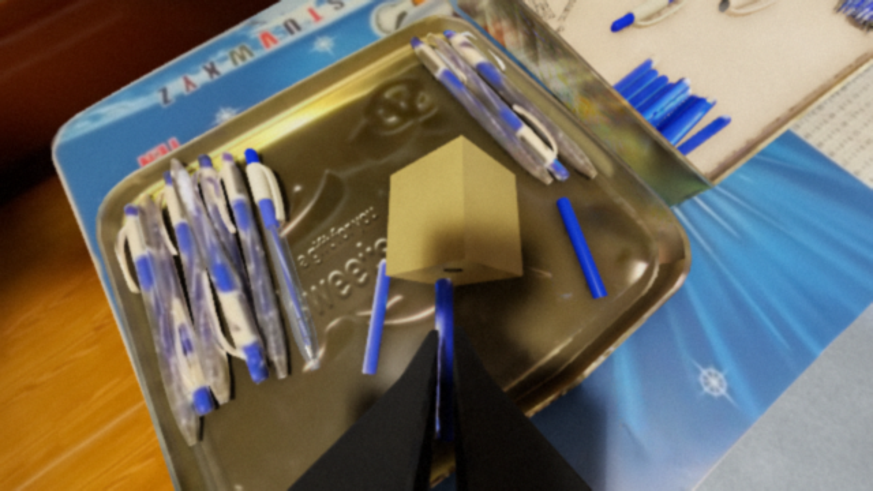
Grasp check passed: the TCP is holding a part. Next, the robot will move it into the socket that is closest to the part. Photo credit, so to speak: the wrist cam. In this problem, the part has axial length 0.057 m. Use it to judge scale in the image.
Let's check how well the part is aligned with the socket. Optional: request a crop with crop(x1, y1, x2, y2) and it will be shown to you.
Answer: crop(370, 260, 510, 400)
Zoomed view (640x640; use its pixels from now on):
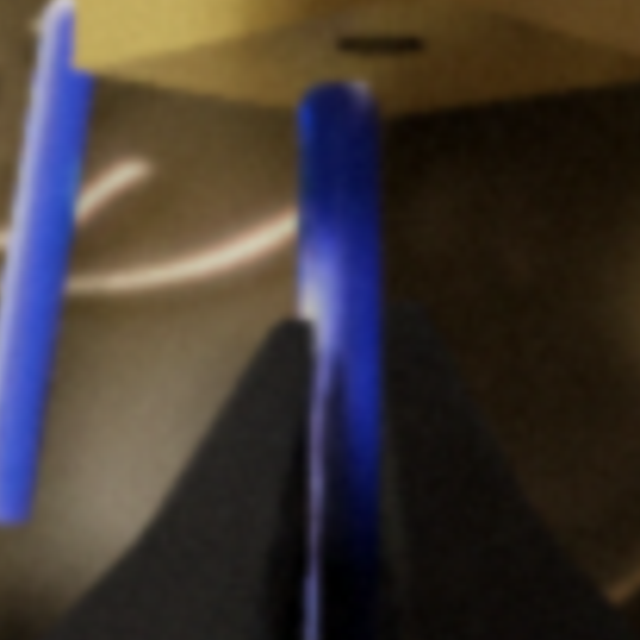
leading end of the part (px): [338, 82]
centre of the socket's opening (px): [381, 45]
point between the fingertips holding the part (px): [347, 371]
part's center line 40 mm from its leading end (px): [342, 586]
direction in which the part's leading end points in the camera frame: [0.00, -0.99, 0.14]
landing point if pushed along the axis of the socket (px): [338, 35]
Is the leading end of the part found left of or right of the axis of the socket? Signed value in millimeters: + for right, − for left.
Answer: -3.7
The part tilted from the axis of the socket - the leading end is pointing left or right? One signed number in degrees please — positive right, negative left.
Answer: -0.1
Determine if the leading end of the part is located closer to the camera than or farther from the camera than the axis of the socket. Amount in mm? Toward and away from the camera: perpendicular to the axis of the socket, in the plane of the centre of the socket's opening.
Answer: Can't tell exactly from this view: probably between 6.0 mm closer and 5.0 mm farther. A closer look or another angle would help.
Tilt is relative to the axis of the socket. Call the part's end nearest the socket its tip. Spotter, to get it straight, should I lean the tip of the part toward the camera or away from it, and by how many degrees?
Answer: Away from the camera, 9.0°
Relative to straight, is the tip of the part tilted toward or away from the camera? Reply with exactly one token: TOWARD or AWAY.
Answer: TOWARD
